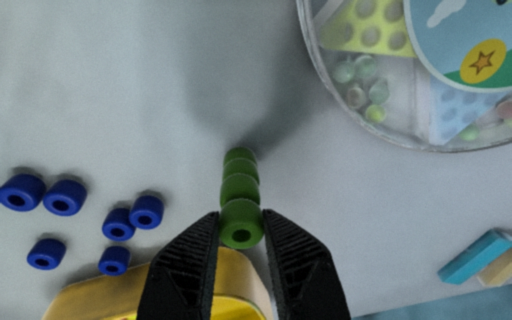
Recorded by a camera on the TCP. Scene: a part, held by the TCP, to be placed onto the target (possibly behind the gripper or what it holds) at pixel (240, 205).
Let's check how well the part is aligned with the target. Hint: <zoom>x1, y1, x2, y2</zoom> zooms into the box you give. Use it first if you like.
<zoom>200, 160, 300, 260</zoom>
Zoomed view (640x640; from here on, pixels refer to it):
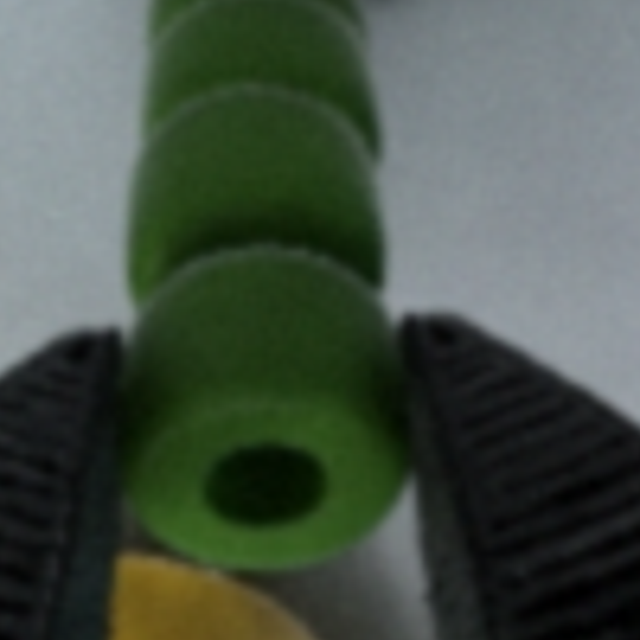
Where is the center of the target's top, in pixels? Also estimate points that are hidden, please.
[259, 293]
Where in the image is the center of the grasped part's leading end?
[261, 336]
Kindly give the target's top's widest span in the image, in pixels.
250 px
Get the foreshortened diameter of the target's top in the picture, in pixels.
176 px
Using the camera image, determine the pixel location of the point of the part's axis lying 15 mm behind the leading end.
[265, 452]
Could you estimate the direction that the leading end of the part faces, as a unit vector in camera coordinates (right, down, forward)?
[-0.07, -0.58, 0.81]
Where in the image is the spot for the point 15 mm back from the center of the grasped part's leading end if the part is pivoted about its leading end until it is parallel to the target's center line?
[268, 452]
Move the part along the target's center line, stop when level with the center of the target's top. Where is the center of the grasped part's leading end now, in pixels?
[259, 291]
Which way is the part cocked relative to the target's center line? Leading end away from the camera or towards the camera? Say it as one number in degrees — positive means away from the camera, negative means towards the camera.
0
